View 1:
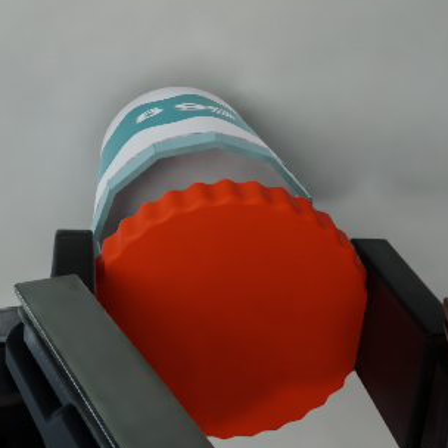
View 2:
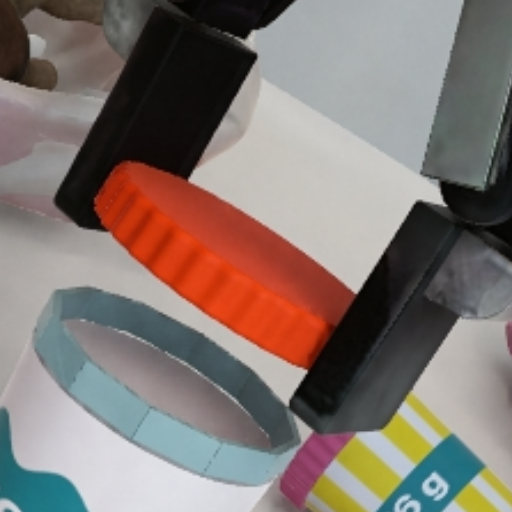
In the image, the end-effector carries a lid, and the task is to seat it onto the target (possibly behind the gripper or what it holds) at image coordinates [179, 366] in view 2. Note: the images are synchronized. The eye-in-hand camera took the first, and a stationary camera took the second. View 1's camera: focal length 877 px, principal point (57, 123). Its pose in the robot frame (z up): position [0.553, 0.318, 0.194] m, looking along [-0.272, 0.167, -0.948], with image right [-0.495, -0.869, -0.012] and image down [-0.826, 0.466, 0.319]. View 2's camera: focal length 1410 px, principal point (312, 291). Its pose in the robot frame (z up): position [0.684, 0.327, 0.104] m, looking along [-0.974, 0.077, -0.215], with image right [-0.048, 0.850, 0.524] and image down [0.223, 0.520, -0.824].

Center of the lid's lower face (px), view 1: (221, 302)
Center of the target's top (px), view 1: (204, 248)
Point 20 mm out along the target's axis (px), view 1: (221, 299)
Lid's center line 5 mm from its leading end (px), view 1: (225, 318)
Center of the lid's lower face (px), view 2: (232, 290)
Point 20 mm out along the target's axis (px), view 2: (244, 261)
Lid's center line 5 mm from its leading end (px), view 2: (249, 264)
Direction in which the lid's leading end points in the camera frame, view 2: [-0.55, 0.82, 0.17]
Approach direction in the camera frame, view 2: [-0.52, 0.82, 0.21]
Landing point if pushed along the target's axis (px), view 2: (187, 362)
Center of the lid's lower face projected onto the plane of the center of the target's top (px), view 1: (209, 266)
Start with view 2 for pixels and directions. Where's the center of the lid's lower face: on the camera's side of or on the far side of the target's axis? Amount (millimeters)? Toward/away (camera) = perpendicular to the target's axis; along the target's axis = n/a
Far side, 4.2 mm
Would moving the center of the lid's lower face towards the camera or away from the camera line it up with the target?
Towards
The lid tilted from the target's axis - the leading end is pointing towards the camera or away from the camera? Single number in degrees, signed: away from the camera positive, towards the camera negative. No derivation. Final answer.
-3
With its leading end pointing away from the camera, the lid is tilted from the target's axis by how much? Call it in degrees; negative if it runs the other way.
-3
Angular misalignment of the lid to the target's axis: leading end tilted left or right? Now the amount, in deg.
Left, 2 degrees
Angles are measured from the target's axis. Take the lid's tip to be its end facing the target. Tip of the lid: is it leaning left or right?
Left.
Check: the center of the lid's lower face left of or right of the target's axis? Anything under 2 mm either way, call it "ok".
ok
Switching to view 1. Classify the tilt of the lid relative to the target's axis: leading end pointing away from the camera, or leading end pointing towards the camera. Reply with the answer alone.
Towards
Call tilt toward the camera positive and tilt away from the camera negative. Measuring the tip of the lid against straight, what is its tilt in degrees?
+3°
